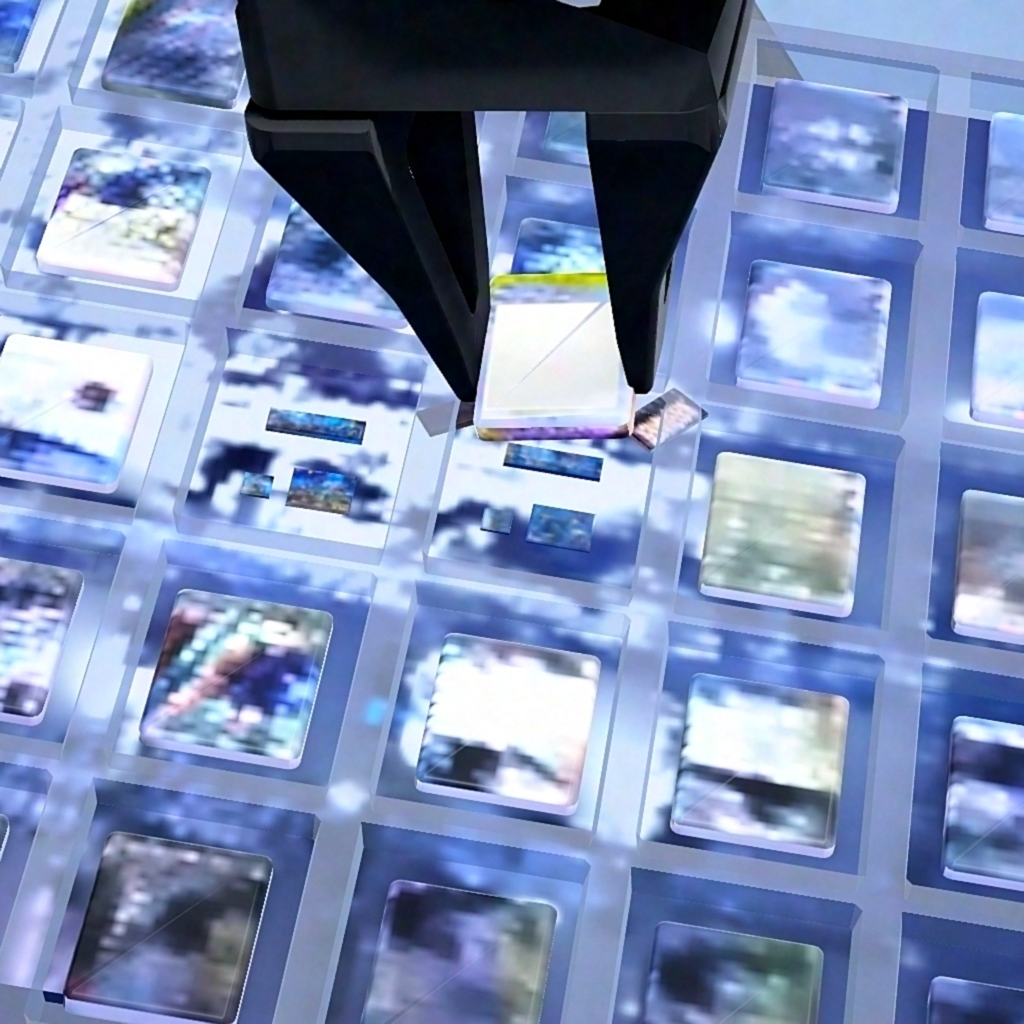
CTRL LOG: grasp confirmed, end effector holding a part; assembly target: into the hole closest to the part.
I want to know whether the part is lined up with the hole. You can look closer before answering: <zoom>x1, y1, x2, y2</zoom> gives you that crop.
<zoom>240, 230, 740, 730</zoom>
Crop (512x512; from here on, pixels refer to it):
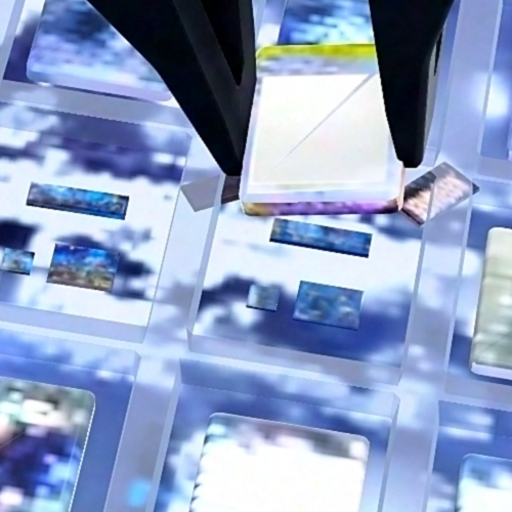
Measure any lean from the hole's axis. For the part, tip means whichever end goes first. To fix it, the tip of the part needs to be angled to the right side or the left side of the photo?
It needs to be angled to the left side.
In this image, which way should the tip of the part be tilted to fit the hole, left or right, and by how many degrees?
Left, 12.6 degrees
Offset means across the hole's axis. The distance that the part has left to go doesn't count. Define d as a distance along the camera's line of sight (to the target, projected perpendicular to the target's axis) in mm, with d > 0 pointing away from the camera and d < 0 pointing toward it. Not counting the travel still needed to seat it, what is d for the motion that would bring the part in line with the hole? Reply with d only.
-5
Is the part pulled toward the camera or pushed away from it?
pushed
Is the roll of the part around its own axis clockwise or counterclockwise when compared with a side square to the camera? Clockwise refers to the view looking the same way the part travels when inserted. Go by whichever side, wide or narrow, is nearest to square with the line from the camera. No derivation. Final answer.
Clockwise
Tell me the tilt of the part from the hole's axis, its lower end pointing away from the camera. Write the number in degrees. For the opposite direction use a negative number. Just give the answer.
9.3
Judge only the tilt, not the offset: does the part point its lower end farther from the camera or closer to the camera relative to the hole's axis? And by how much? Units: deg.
Farther, 9.3°
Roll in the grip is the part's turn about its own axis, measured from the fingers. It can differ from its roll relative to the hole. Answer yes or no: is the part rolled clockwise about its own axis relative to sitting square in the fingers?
No
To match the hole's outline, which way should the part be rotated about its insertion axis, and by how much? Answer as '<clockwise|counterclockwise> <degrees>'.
clockwise 2.8
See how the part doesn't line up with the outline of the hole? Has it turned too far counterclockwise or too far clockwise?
counterclockwise
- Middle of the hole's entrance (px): [314, 250]
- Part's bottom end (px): [330, 138]
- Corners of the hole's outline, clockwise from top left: [228, 138], [437, 172], [405, 369], [184, 332]
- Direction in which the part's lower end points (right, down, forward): [0.15, 0.57, 0.81]
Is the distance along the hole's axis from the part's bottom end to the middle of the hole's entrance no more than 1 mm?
No
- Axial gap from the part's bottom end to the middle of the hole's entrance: 22 mm
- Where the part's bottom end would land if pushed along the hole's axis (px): [318, 229]
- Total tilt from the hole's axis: 15.7°
